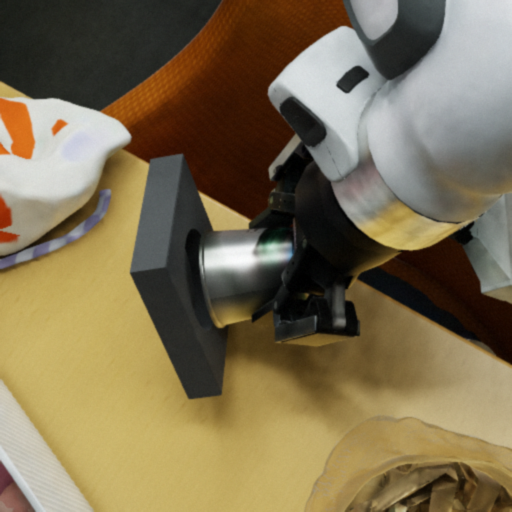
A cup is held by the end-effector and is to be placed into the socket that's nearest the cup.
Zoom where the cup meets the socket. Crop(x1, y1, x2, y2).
crop(130, 180, 330, 380)
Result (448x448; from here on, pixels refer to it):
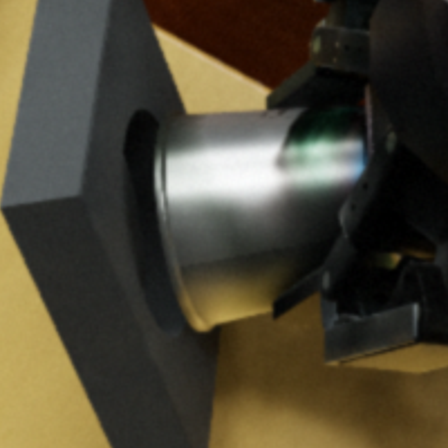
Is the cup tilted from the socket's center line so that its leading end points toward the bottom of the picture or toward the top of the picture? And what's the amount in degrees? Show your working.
Leading end at [186, 221]
30 mm back along its center line: [281, 207]
If it were straight, that would be at [281, 207]
The difference has a component of 0.1 px toward the bottom of the picture
At about 3.3 px/mm, that's 0.1 / 3.3 = 0.0 mm
Its back end leans asin(0.0 / 30) = 0° that way
Answer: 0°
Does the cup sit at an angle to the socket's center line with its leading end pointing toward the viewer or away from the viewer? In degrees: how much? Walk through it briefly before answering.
If it were straight, the cup would be seen about 75° from end-on
It's seen about 76° from end-on
Its back end leans 76 - 75 = 1° away from the viewer, so its leading end points toward the viewer
Answer: toward, 1°
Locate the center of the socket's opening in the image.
[158, 222]
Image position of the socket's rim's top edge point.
[141, 108]
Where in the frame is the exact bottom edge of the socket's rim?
[175, 336]
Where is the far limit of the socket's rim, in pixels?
[187, 218]
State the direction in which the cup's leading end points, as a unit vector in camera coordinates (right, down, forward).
[-0.97, 0.15, 0.21]
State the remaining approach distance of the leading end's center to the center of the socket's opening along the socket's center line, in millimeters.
3.0 mm
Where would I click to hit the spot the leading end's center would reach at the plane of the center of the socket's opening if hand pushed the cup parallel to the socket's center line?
[177, 222]
